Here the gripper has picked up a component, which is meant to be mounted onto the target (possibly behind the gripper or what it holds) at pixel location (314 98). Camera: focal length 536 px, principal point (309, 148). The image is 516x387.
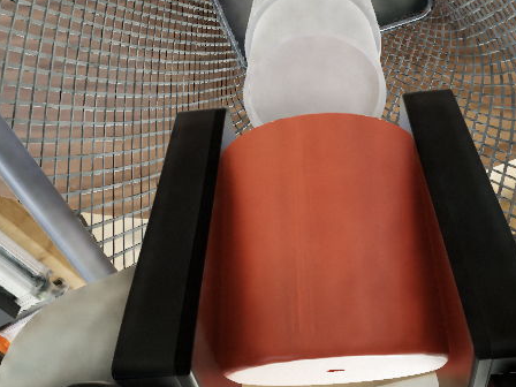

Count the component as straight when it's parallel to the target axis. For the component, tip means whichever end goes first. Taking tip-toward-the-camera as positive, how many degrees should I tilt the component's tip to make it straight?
-27 degrees
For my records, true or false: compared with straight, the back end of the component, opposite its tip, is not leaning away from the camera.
False
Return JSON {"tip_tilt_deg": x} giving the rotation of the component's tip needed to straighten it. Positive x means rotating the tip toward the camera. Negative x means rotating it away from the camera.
{"tip_tilt_deg": -27}
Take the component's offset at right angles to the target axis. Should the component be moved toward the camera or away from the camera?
toward the camera
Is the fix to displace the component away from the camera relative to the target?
No
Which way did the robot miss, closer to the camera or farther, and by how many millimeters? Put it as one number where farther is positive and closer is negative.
+1 mm
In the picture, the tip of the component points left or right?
left
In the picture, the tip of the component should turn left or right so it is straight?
right
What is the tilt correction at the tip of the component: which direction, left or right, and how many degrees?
Right, 2°
